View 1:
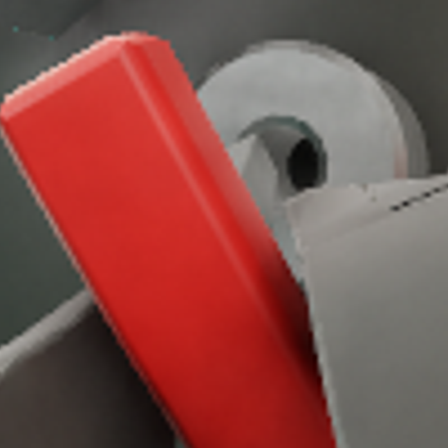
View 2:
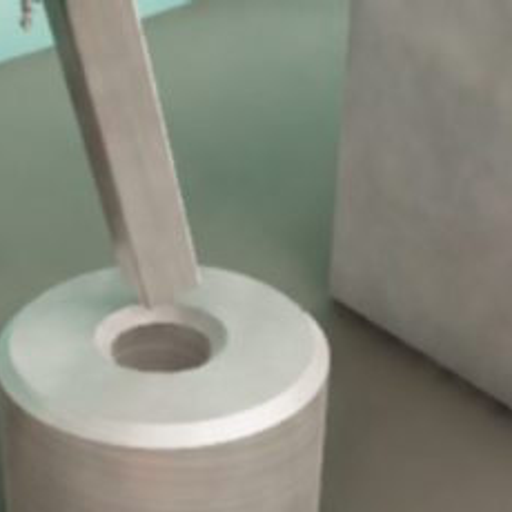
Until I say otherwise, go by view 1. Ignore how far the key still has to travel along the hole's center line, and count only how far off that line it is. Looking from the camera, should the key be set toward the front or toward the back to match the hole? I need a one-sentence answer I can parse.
It should be set toward the front.
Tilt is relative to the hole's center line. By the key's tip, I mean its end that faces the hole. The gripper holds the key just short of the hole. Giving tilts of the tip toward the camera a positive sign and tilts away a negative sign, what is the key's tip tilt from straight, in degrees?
-16.5°
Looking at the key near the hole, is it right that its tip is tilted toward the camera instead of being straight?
No
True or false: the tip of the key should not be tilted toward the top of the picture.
True
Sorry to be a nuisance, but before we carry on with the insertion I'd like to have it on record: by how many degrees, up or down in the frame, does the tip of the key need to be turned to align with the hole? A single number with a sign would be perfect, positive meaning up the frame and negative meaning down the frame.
-9.9°
